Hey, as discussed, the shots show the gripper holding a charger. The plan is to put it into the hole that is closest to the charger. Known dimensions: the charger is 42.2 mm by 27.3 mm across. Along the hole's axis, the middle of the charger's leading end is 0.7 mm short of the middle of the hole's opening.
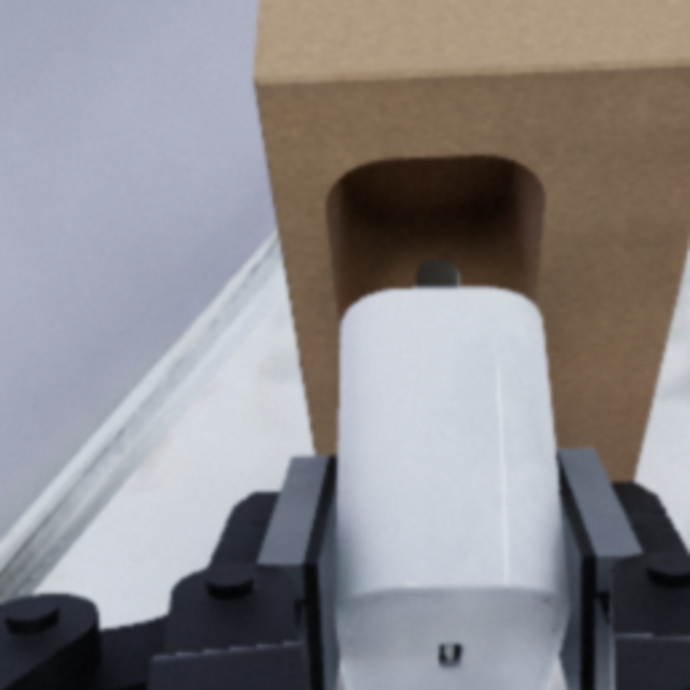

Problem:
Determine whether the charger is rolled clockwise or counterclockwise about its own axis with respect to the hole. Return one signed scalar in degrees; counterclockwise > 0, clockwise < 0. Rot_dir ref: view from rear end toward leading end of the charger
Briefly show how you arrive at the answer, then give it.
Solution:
Across its leading end, its midline runs from [419, 287] to [454, 287]
Matched to the hole, that would run from [419, 288] to [454, 287]
So it's rolled about 1° clockwise
Final answer: -1
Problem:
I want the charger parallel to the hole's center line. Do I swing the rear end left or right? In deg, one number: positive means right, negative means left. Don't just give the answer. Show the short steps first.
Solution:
Leading end at [436, 287]
50 mm back along its center line: [448, 597]
If it were straight, that would be at [455, 587]
The difference has a component of 8.6 px left
At about 7.9 px/mm, that's 8.6 / 7.9 = 1.1 mm
Its rear end leans asin(1.1 / 50) = 1° that way, so its leading end points right
Final answer: 1
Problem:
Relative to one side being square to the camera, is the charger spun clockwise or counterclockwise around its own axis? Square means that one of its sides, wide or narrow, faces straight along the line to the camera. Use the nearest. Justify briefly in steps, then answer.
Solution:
Across its leading end, its midline runs from [419, 287] to [454, 287]
Square to the camera, that would run from [419, 288] to [454, 287]
So it's rolled about 2° clockwise
Final answer: clockwise
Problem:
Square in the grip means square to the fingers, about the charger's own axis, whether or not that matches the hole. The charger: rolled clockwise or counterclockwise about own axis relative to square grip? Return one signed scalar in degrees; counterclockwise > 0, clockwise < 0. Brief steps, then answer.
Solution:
Across its leading end, its midline runs from [419, 287] to [454, 287]
Square in the fingers, that would run from [419, 288] to [454, 287]
So it's rolled about 1° clockwise
Final answer: -1
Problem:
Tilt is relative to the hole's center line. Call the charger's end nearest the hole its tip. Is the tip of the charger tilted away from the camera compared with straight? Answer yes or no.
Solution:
no
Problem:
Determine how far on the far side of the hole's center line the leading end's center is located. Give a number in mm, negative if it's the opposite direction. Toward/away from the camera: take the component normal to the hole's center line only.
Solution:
3.1
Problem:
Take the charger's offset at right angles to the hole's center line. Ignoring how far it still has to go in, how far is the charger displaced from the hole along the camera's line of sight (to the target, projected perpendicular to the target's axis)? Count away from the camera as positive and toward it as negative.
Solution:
+3.1 mm
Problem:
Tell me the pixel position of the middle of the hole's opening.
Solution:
[436, 270]
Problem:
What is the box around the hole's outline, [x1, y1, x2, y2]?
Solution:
[325, 155, 544, 364]
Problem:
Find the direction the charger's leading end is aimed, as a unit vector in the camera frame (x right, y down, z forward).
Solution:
[-0.01, -0.81, 0.58]
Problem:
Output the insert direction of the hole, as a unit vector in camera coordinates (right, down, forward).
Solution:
[-0.03, -0.78, 0.63]
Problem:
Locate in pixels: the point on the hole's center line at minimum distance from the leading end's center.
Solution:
[436, 274]
